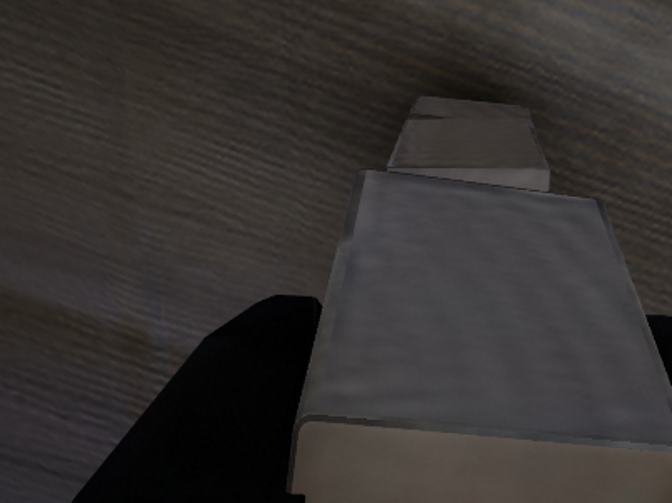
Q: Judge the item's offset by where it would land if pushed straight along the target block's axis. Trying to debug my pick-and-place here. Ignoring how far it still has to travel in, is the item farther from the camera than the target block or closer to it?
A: Closer

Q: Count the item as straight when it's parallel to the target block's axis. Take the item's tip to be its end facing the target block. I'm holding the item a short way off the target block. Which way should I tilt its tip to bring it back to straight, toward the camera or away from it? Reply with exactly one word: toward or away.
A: away

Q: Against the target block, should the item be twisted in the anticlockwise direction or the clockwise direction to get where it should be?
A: anticlockwise

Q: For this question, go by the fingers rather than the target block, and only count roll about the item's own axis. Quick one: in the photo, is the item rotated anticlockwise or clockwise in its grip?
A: It's rotated clockwise in its grip.
